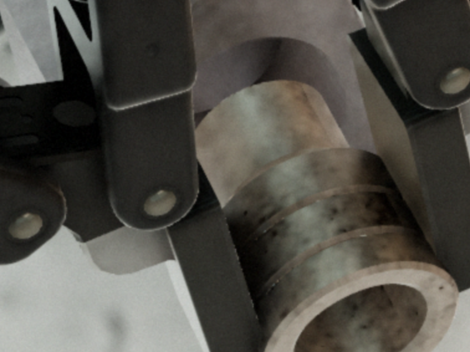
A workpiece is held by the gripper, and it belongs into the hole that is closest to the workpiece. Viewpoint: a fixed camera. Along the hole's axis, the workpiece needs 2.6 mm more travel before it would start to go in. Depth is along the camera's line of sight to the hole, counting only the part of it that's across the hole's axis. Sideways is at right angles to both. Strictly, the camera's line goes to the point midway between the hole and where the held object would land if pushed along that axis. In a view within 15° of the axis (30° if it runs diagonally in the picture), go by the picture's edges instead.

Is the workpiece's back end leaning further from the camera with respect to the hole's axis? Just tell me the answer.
Yes
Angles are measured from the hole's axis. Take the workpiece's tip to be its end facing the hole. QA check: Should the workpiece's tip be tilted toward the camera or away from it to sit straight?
The tip should be tilted 10° away from the camera.
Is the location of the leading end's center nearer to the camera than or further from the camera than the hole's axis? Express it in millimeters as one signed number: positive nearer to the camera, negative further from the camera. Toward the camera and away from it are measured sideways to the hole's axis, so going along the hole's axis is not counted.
0.5
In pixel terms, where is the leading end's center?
(256, 130)
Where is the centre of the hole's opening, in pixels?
(251, 123)
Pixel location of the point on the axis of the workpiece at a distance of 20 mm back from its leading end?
(304, 224)
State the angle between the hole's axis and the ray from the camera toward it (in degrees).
42
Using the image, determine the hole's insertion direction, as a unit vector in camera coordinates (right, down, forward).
[-0.33, -0.61, 0.72]
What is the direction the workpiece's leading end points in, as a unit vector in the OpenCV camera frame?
[-0.34, -0.74, 0.58]
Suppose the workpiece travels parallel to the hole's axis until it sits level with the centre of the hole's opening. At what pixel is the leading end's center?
(250, 121)
